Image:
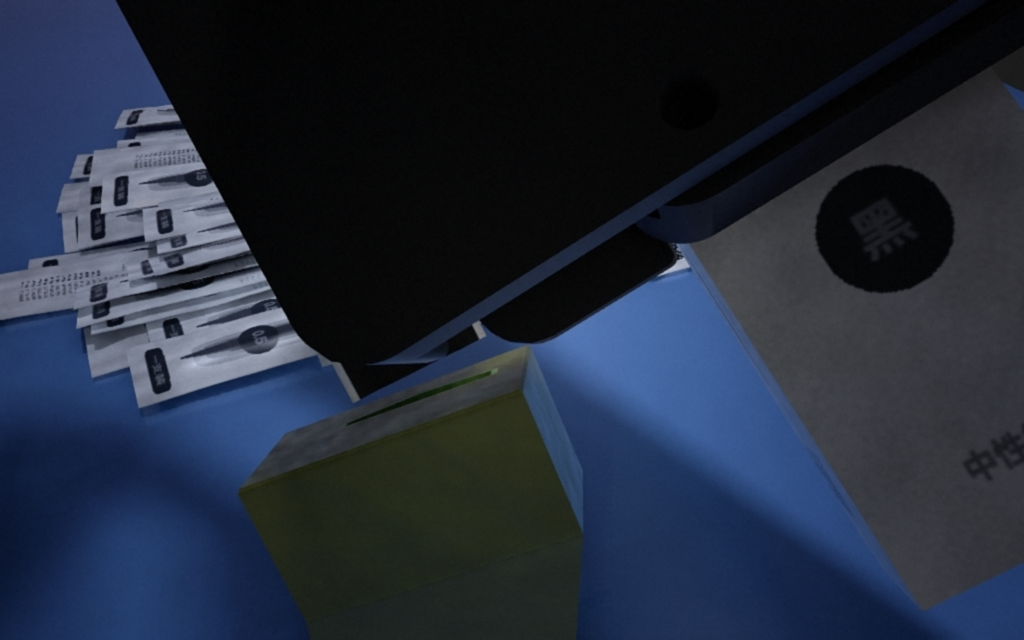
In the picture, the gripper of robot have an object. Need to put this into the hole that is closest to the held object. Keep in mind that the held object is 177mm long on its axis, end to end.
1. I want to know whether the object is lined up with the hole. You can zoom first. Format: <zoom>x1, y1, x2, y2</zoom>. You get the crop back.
<zoom>220, 180, 560, 520</zoom>
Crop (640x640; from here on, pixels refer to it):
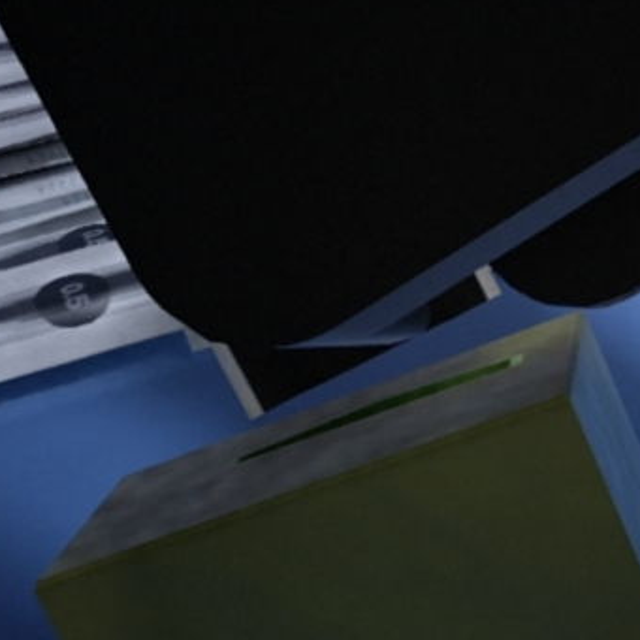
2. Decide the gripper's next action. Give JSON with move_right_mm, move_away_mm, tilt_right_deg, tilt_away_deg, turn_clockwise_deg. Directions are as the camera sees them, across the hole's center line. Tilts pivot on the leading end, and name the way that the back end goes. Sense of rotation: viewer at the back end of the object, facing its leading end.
{"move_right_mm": -2.3, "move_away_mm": 2.5, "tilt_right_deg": 3, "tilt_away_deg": -1, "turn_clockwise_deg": 0}
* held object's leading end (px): (376, 356)
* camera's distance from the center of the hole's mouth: 14.8 cm
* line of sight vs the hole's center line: 74.4 degrees
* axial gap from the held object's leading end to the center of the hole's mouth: 5.1 mm
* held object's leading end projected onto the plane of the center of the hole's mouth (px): (399, 405)
